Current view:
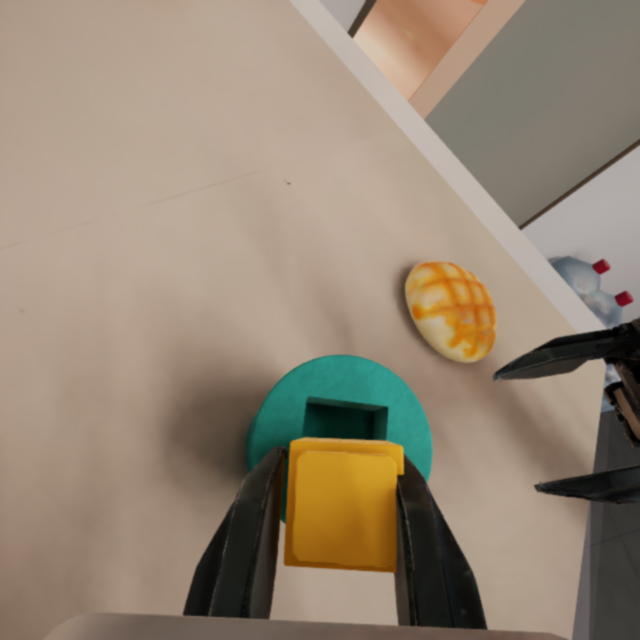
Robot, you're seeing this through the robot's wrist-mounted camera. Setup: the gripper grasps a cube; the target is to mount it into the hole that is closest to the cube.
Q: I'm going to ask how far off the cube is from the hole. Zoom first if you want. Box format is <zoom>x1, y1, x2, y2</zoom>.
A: <zoom>210, 300, 520, 610</zoom>
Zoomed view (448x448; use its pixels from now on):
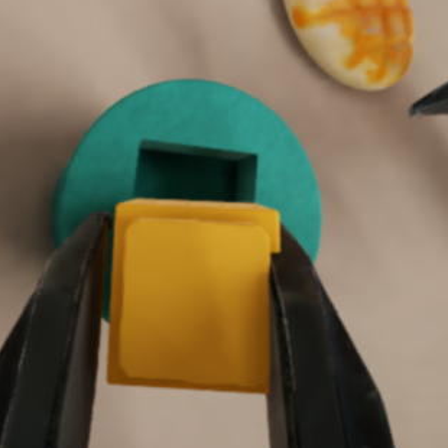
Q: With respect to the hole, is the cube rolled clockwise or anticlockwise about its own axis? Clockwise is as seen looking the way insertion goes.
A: Anticlockwise
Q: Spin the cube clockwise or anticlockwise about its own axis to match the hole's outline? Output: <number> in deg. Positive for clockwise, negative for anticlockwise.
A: +5
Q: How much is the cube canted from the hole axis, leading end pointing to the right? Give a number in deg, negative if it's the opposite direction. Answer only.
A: +8
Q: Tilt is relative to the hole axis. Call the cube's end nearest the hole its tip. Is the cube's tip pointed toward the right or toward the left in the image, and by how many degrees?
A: Toward the right, 8°
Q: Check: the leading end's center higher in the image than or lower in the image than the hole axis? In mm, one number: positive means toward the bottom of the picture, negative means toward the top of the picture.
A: +14.0
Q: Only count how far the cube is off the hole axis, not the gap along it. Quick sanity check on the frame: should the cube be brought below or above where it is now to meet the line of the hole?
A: Above
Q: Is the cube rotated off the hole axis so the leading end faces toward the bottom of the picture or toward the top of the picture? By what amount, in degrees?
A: Up, 2°
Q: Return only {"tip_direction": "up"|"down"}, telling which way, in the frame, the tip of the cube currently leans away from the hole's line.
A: {"tip_direction": "up"}
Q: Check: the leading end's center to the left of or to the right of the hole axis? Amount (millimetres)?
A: Left, 1.1 mm
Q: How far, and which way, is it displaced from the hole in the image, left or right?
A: 1.1 mm left
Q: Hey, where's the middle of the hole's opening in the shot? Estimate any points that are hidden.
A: (193, 208)
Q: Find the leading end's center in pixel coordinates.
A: (194, 267)
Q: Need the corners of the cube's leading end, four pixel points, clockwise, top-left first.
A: (134, 198), (258, 203), (259, 340), (128, 333)
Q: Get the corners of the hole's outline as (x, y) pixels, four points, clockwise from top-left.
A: (140, 138), (258, 154), (249, 282), (123, 266)
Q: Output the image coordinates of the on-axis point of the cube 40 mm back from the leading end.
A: (195, 297)
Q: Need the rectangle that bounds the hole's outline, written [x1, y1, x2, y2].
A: [123, 138, 258, 282]
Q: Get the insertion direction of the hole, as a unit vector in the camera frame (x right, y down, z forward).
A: [-0.09, 0.29, 0.95]
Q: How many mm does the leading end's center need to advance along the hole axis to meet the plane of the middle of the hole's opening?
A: Hard to tell when looking along the axis: roughly 5 to 23 mm. A look from the side would settle it.
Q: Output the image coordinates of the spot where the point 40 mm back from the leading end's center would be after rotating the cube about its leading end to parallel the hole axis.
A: (225, 288)
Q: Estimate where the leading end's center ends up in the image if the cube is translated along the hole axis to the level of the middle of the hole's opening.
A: (190, 263)
